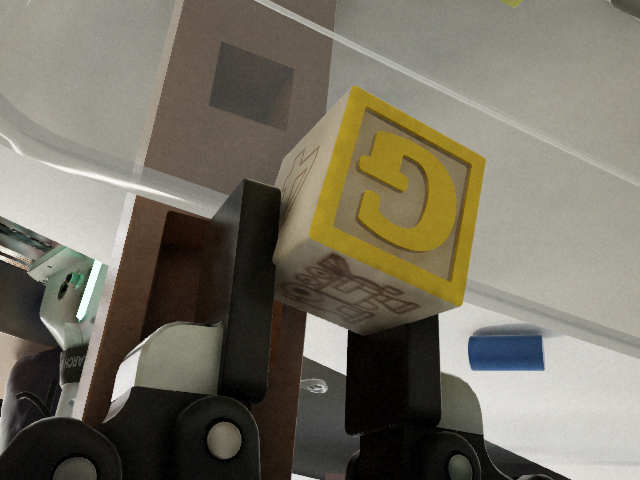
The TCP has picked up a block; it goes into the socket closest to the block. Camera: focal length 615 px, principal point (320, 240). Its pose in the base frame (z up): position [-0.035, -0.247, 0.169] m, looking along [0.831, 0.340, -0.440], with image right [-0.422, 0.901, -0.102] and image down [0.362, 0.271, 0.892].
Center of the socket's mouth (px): (220, 288)
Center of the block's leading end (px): (324, 246)
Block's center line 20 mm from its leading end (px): (375, 214)
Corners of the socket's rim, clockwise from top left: (167, 209), (289, 242), (275, 368), (138, 342)
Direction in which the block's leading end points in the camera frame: [-0.44, 0.29, 0.85]
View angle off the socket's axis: 24.1°
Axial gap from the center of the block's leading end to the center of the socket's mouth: 20.0 mm
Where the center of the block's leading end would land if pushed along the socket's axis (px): (287, 277)
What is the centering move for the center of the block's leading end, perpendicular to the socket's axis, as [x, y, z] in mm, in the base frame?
[0.0, -14.8, 6.6]
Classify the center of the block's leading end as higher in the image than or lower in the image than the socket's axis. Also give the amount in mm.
4.9 mm higher
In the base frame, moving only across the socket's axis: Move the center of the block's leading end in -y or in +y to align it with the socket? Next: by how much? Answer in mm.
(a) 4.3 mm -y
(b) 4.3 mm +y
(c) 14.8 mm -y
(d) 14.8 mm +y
c
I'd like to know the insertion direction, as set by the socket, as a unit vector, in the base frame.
[1.00, 0.00, 0.00]
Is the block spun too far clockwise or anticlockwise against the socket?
clockwise
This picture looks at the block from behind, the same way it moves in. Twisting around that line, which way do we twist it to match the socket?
Counterclockwise.
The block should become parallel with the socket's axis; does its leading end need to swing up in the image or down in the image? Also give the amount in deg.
4.0° down
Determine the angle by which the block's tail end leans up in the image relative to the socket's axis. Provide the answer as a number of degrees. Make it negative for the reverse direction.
-4.0
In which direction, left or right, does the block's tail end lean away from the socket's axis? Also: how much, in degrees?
1.2° right
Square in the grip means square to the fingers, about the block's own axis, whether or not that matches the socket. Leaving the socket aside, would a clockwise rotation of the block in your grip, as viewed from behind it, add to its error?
Yes
